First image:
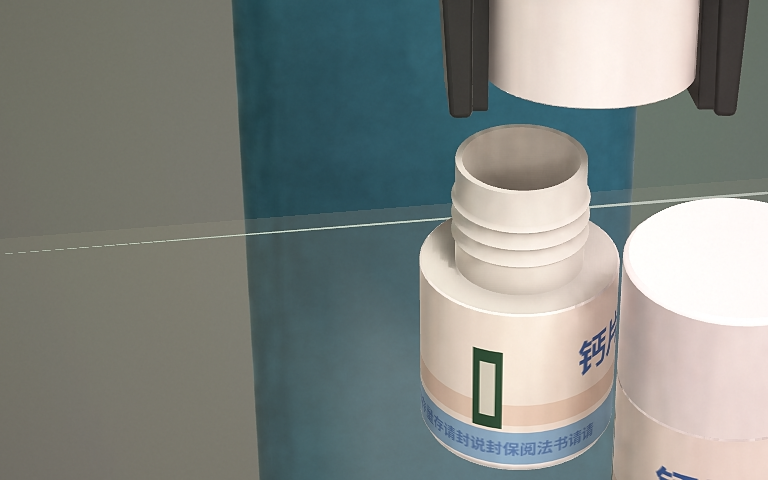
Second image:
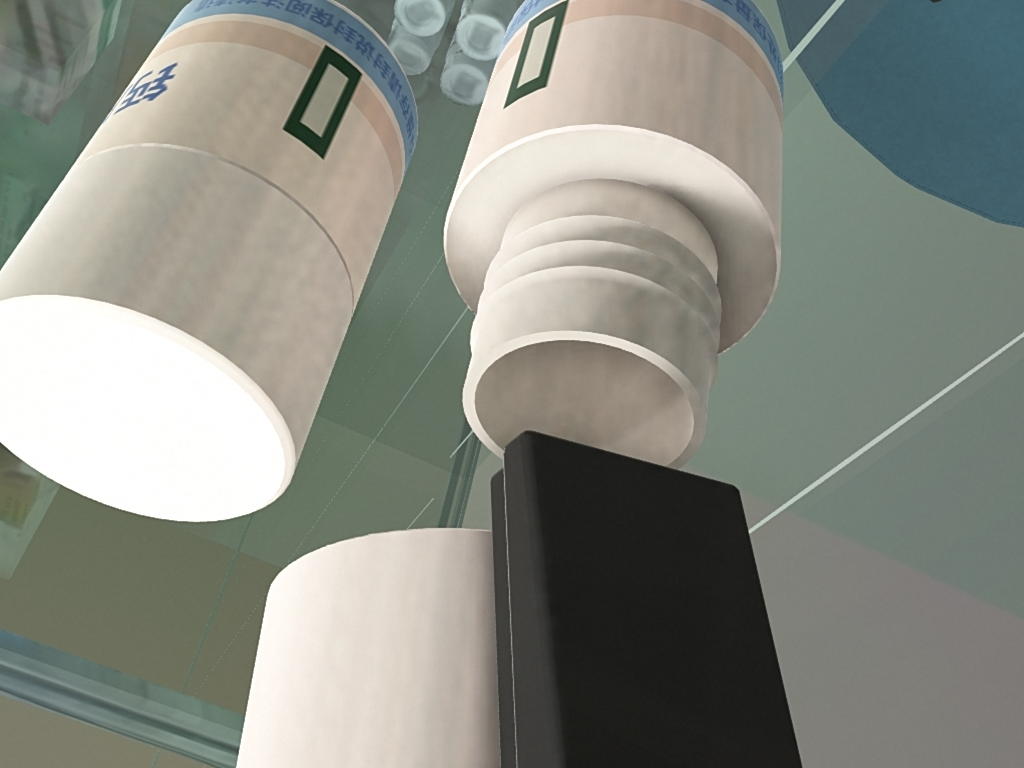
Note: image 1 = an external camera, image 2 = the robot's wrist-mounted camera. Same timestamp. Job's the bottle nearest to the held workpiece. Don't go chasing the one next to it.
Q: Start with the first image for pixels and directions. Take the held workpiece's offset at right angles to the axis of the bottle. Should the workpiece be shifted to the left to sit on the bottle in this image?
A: Yes
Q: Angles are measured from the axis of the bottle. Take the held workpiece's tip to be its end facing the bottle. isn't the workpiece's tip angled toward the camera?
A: yes
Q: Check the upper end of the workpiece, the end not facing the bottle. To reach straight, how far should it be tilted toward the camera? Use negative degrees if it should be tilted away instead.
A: 9°
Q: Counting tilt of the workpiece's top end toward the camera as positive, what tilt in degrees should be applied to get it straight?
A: 9°
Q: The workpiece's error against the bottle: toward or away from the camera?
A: Toward
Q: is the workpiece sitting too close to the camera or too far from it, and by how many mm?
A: too close to the camera, 1.0 mm
